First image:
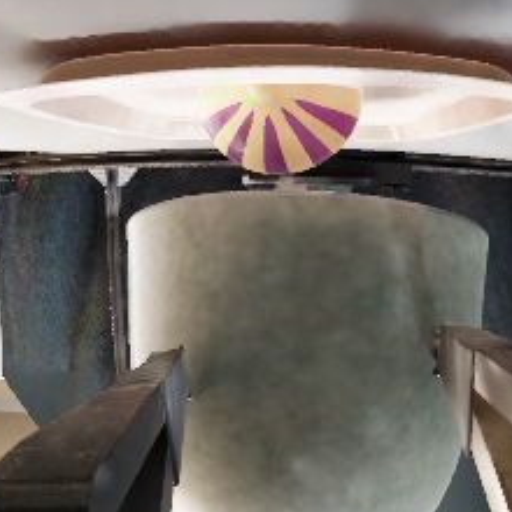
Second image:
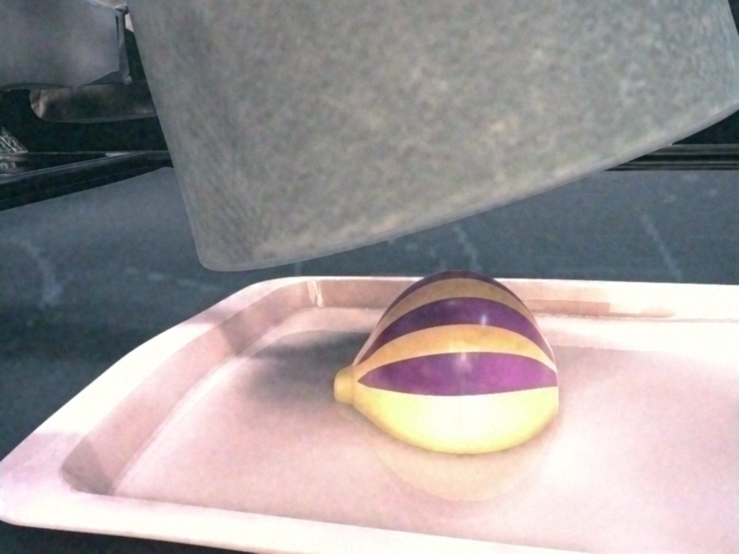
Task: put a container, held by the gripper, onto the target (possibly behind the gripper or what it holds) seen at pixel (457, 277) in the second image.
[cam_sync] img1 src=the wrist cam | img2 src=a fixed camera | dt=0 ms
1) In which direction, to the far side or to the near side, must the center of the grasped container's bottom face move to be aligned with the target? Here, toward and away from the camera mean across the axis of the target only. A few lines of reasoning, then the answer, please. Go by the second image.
The second image: leading end at (460, 176), target at (457, 277)
The first image: leading end at (307, 233), target at (277, 171)
Let g be the gap along the axis, d the offset away from the second image's camera, and s the offset to the right in the second image
s ≈ 0.6 mm
In the second image it looks 23.6 mm out along the axis: 0.96 g + 0.26 d = 23.6
In the first image it looks 10.8 mm across the axis (right is positive): 0.99 d + 0.12 s = 10.8
Solving: g = 21.6 mm, d = 10.8 mm
So: Near side
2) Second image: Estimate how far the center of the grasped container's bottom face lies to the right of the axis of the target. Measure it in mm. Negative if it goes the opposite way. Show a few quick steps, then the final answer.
Leading end at (460, 176), target at (457, 277)
Gap along the axis ≈ 21.5 mm
Pushed straight on, it lands at (459, 265)
Its miss has a component of 2.5 px right
Scale that way ≈ 4.32 px/mm
Offset = 2.5 / 4.32 = 0.6 mm
So: +0.6
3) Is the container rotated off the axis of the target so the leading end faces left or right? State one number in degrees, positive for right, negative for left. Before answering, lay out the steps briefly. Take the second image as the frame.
Leading end at (460, 176)
30 mm back along its center line: (422, 47)
If it were straight, that would be at (460, 40)
The difference has a component of 38.1 px left
At about 4.52 px/mm, that's 38.1 / 4.52 = 8.4 mm
Its rear end leans asin(8.4 / 30) = 16° that way, so its leading end points right
So: +16
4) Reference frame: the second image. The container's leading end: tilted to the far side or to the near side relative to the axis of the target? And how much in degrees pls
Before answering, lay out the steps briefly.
If it were straight, the container would be seen about 83° from end-on
It's seen about 84° from end-on
Its rear end leans 84 - 83 = 1° to the far side, so its leading end points to the near side
So: Near side, 1°
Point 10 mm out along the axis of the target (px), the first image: (277, 200)
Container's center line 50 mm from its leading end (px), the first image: (303, 377)
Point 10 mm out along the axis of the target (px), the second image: (457, 234)
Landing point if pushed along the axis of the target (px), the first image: (308, 172)
